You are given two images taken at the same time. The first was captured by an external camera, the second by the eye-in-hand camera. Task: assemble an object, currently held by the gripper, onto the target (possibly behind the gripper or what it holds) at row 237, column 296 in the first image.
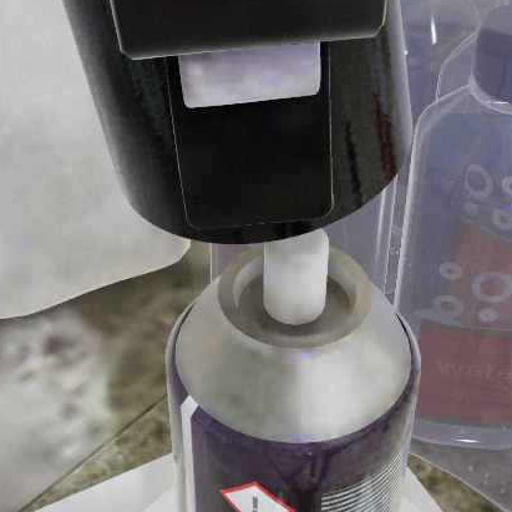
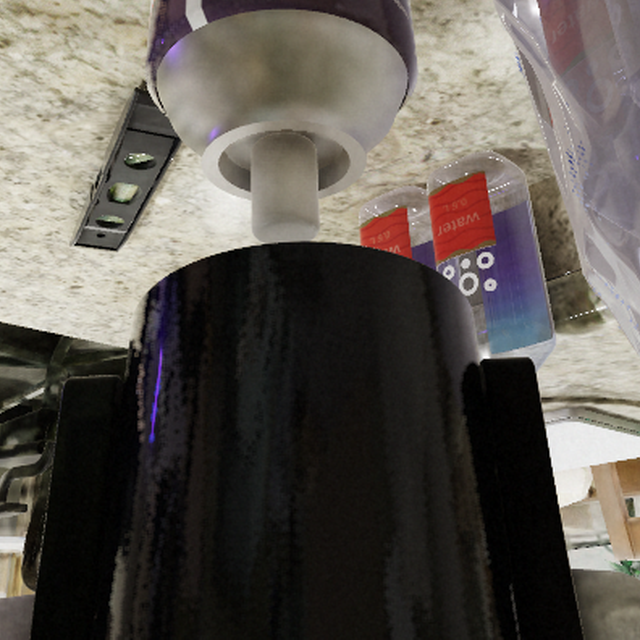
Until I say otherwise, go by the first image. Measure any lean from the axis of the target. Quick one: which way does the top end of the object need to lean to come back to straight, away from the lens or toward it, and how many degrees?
Away from the lens, 2°

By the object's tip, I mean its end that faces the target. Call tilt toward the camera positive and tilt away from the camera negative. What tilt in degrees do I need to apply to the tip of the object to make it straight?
+2°

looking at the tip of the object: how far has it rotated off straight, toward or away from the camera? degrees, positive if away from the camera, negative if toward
+2°

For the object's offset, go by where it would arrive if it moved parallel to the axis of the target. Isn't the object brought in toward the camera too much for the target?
No

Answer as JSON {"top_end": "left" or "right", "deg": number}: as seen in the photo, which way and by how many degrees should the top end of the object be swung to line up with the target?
{"top_end": "right", "deg": 10}

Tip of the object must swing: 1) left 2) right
1

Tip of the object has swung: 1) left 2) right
2

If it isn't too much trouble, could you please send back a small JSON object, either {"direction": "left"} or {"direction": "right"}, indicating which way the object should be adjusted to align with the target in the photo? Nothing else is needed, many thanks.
{"direction": "right"}
